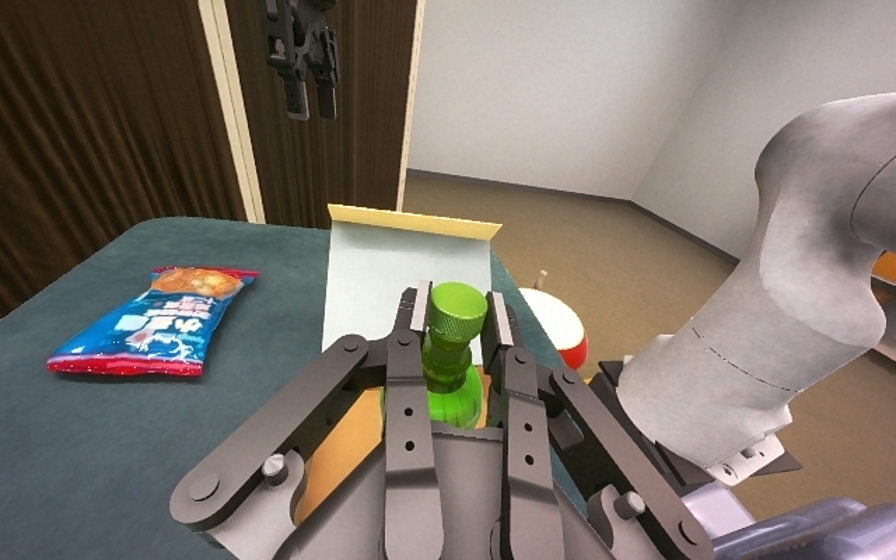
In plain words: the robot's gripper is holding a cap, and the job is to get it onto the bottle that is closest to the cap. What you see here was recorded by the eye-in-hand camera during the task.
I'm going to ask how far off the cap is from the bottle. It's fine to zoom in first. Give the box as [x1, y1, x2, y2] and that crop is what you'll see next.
[390, 260, 530, 400]
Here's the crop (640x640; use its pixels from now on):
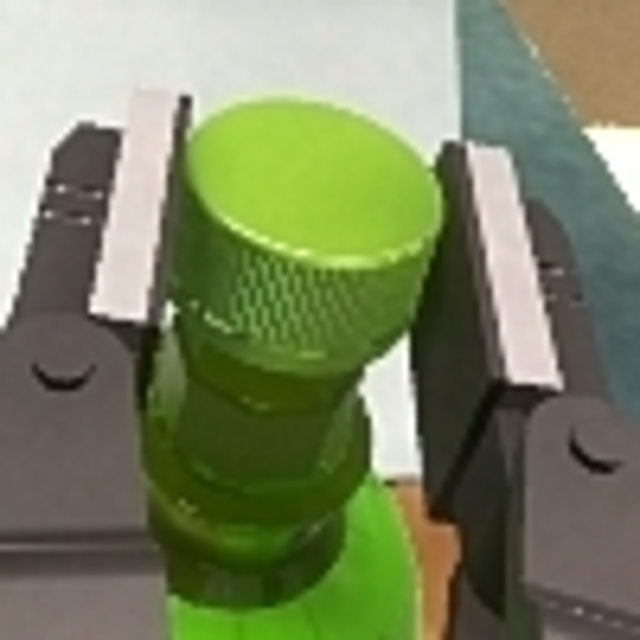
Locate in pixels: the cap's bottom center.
[286, 277]
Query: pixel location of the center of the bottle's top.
[270, 342]
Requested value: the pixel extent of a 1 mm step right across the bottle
8.2
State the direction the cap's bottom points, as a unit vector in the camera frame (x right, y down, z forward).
[-0.19, 0.81, 0.55]
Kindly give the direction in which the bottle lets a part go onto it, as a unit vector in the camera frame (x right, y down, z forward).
[-0.20, 0.80, 0.57]
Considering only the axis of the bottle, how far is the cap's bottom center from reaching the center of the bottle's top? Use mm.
12.6 mm
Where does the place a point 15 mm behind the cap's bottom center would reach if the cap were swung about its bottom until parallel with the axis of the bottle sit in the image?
[315, 180]
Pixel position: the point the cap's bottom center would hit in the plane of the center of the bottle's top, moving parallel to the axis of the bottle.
[265, 351]
